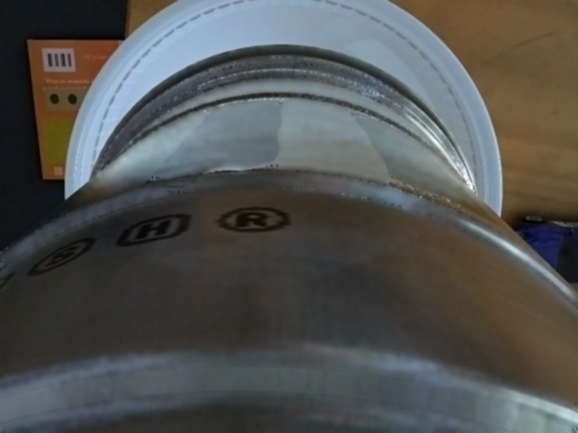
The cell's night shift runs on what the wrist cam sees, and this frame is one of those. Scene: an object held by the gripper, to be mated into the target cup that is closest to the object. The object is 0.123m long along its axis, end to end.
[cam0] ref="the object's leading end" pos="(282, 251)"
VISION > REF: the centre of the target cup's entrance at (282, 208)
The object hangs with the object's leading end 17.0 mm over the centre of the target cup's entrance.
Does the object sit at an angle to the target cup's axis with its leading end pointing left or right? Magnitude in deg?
0°
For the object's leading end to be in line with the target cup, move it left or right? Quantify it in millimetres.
Left, 1 mm
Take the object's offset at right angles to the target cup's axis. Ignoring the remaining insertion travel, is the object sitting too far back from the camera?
Yes.
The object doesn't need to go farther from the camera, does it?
No, it doesn't.
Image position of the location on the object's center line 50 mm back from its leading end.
(277, 354)
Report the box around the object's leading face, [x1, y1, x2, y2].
[84, 44, 482, 424]
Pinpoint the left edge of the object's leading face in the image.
(82, 238)
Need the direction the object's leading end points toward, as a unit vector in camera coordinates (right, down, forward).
[0.01, -0.27, 0.96]
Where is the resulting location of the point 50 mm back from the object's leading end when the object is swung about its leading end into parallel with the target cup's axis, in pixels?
(276, 352)
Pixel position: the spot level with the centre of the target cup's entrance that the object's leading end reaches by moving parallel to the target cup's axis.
(283, 231)
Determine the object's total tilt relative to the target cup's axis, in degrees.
0°
